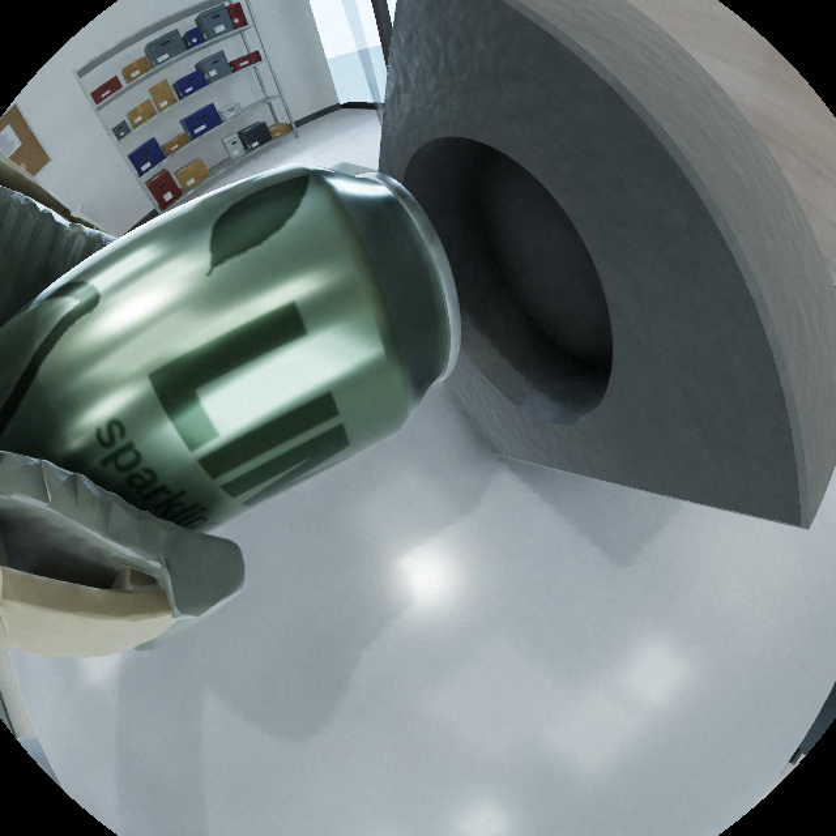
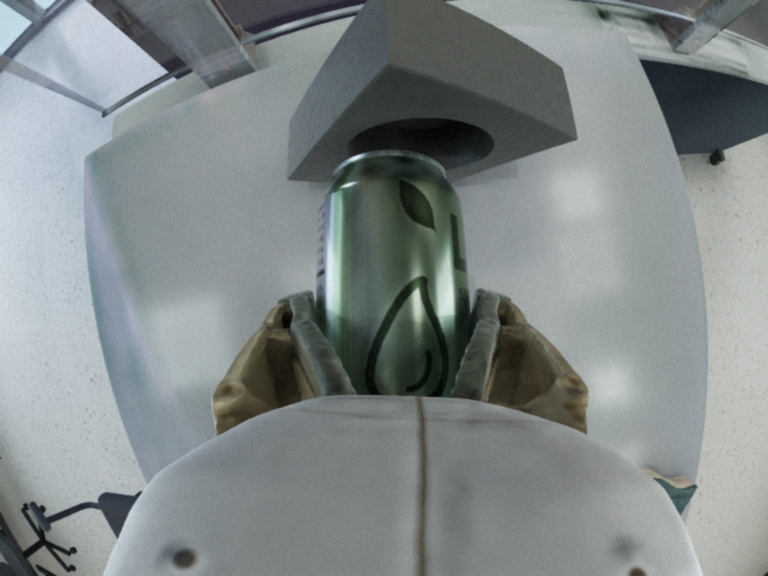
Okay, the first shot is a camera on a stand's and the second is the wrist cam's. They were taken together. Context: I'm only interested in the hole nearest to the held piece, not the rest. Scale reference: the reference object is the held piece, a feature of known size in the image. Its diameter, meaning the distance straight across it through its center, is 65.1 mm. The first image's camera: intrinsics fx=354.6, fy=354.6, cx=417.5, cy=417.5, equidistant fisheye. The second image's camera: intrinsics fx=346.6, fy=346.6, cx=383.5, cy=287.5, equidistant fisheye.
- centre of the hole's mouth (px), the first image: (485, 291)
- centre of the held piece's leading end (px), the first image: (394, 280)
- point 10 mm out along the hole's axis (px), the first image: (449, 310)
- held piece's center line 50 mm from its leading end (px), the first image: (194, 368)
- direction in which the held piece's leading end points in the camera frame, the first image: [0.85, -0.44, 0.29]
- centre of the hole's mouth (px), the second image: (420, 150)
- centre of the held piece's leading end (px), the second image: (389, 178)
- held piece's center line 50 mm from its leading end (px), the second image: (392, 282)
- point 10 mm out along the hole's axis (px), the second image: (421, 169)
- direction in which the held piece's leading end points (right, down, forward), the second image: [-0.02, -0.99, 0.16]
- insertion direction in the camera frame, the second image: [-0.03, -1.00, -0.02]
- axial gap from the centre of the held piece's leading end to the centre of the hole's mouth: 14.6 mm
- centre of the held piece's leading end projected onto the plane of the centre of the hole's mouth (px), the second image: (388, 150)
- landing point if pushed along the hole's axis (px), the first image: (445, 255)
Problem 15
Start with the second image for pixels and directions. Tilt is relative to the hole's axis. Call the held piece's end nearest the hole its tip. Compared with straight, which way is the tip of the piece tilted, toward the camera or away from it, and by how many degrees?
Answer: Away from the camera, 11°
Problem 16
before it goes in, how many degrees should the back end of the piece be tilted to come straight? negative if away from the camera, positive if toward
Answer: -11°
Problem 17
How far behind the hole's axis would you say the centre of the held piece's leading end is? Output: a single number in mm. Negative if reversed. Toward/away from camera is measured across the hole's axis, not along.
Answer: -1.6
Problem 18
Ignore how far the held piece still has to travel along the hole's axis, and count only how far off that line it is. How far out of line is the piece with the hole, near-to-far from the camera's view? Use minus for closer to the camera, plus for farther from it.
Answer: -1.6 mm
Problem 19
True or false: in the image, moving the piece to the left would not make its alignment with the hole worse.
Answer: False
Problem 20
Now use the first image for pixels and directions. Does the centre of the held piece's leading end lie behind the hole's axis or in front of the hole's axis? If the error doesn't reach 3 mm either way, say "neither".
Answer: behind
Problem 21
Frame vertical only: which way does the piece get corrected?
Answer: Toward the bottom
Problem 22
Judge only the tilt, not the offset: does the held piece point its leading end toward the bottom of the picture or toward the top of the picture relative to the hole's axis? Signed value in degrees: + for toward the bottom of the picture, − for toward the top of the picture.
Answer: +7
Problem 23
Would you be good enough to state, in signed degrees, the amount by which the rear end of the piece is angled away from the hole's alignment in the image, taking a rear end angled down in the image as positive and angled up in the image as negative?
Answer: -7°
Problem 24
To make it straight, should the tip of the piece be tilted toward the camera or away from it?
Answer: The tip should be tilted 8° toward the camera.
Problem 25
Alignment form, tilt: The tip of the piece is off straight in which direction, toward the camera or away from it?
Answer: The tip is off straight by 8° away from the camera.
